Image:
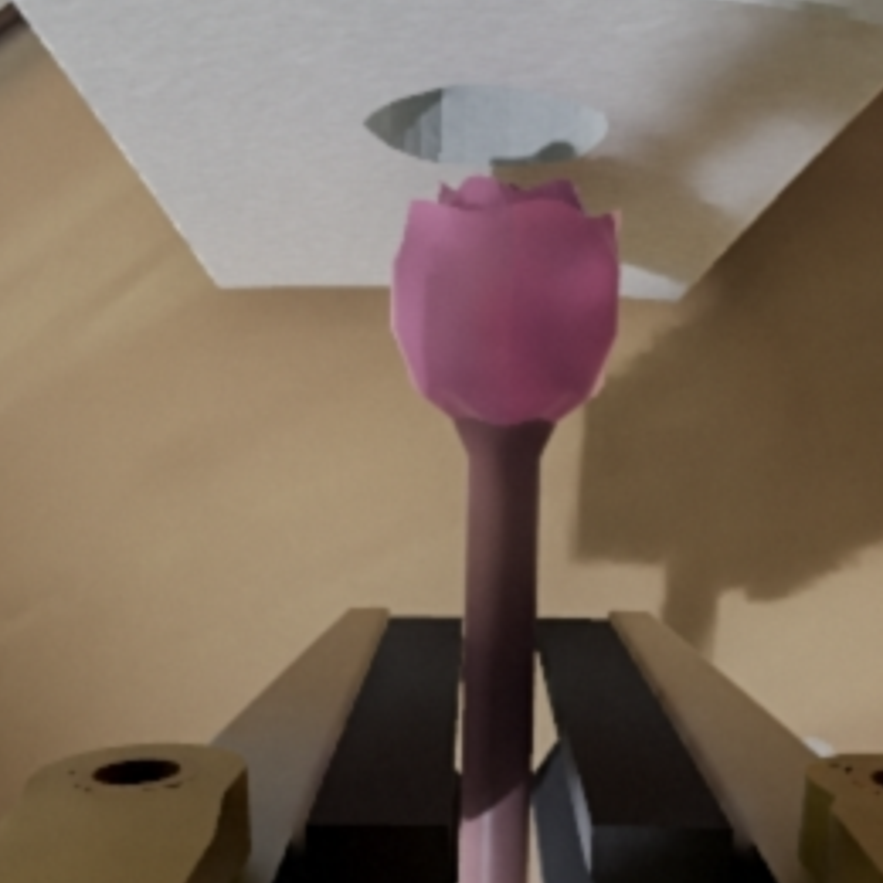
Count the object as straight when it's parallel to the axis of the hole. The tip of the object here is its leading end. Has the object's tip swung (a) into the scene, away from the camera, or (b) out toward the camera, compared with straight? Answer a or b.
b

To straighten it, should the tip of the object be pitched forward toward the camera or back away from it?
The tip should be pitched back away from the camera.

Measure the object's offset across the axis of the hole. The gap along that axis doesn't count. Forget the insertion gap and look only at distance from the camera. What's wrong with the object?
Too far from the camera.

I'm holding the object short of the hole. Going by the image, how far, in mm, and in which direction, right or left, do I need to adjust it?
2.1 mm, left

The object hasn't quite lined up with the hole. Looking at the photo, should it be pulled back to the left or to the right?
It should be pulled back to the left.
